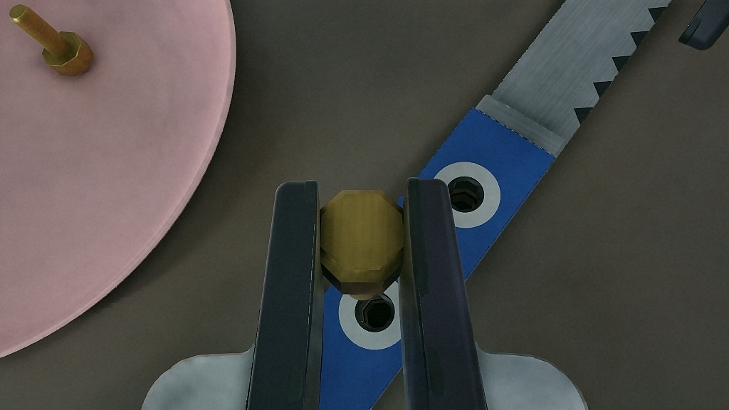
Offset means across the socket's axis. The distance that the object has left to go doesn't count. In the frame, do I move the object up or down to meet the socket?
down

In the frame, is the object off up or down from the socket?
up

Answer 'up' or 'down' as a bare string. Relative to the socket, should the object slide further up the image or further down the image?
down

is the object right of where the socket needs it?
yes

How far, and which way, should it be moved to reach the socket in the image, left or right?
0.9 mm left

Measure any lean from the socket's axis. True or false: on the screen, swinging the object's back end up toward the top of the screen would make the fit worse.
True

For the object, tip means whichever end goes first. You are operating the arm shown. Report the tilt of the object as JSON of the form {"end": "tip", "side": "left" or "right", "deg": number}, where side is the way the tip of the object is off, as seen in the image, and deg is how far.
{"end": "tip", "side": "left", "deg": 7}

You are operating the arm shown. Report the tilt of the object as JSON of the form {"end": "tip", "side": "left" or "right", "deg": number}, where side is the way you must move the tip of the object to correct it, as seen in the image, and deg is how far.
{"end": "tip", "side": "right", "deg": 7}
